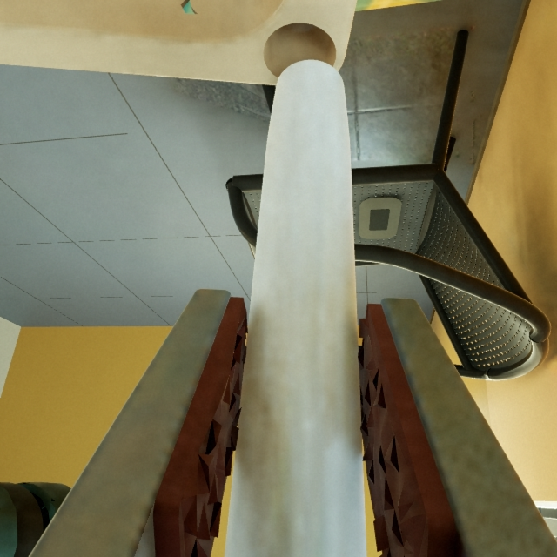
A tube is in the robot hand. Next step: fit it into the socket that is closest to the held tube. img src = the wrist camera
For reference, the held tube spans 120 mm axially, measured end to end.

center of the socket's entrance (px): [299, 55]
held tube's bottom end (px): [309, 89]
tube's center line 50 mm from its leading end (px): [303, 280]
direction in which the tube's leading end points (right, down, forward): [0.05, -0.85, 0.52]
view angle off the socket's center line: 41°
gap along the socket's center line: 0.70 cm
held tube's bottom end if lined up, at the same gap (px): [298, 78]
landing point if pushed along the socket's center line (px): [310, 66]
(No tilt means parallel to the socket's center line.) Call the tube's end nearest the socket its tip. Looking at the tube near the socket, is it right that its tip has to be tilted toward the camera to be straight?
Yes
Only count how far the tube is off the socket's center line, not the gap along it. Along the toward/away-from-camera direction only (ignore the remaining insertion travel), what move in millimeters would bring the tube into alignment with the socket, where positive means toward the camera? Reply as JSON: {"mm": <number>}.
{"mm": 3.1}
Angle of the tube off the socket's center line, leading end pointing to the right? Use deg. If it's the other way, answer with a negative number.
0
